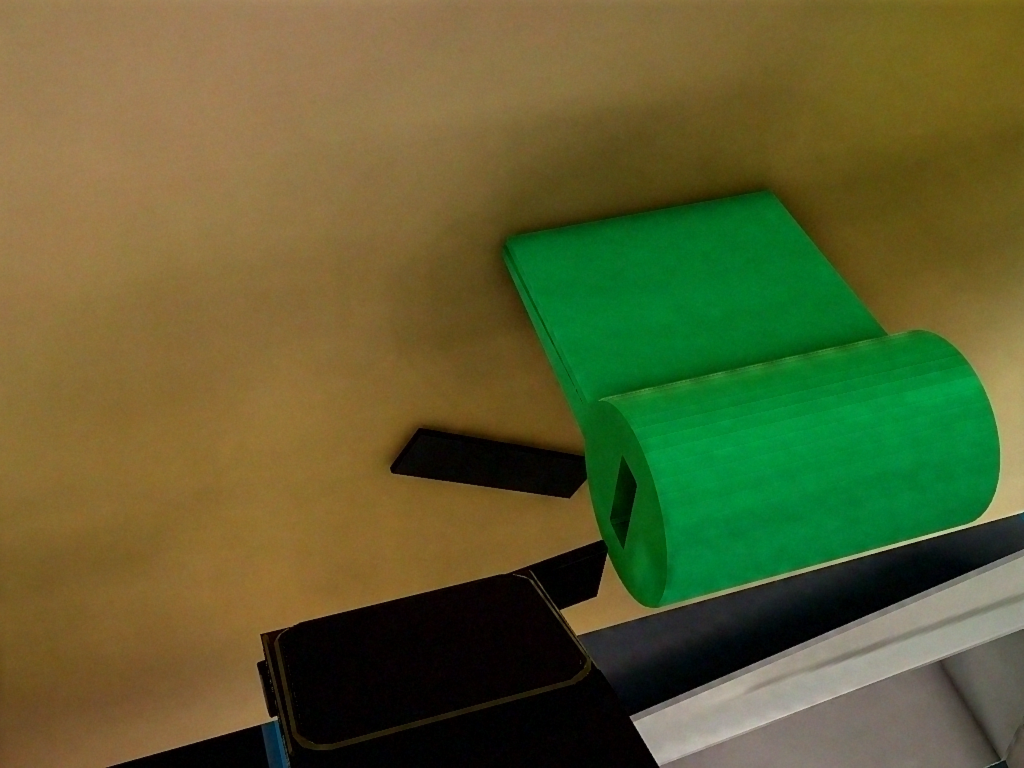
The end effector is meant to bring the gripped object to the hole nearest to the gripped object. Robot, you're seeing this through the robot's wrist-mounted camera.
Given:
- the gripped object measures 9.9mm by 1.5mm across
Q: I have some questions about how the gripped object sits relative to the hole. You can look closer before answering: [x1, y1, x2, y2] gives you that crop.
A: [450, 440, 740, 730]
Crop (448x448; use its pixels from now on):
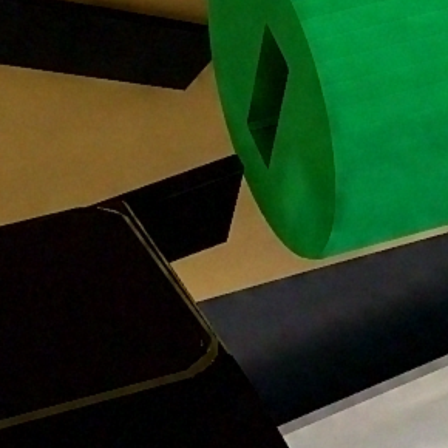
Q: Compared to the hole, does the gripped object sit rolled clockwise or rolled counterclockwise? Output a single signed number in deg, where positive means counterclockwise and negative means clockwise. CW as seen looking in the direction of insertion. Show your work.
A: Across its leading end, its midline runs from [227, 189] to [236, 206]
Matched to the hole, that would run from [227, 190] to [236, 206]
So it's rolled about 2° clockwise
=> -2
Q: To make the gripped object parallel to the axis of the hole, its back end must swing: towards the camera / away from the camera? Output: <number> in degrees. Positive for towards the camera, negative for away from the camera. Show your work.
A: Leading end at [232, 198]
10 mm back along its center line: [104, 245]
If it were straight, that would be at [98, 232]
The difference has a component of 1.8 px towards the camera
At about 2.95 px/mm, that's 1.8 / 2.95 = 0.6 mm
Its back end leans asin(0.6 / 10) = 3° that way, so its leading end points away from the camera
=> -3
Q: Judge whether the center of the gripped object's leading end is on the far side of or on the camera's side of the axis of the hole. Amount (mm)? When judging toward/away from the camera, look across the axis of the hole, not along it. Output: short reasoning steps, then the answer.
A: Leading end at [232, 198], hole at [267, 97]
Gap along the axis ≈ 5.5 mm
Pushed straight in, it lands at [302, 180]
Its miss has a component of 13.8 px towards the camera
Scale that way ≈ 4.28 px/mm
Offset = 13.8 / 4.28 = 3.2 mm
=> camera's side, 3.2 mm
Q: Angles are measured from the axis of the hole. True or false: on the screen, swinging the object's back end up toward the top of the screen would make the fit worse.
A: False
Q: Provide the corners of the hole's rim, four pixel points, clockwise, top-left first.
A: [265, 21], [289, 68], [268, 170], [246, 124]
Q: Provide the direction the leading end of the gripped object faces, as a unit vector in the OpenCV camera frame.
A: [0.91, -0.27, 0.31]
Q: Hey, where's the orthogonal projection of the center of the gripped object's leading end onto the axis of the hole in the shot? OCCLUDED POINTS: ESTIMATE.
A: [198, 114]
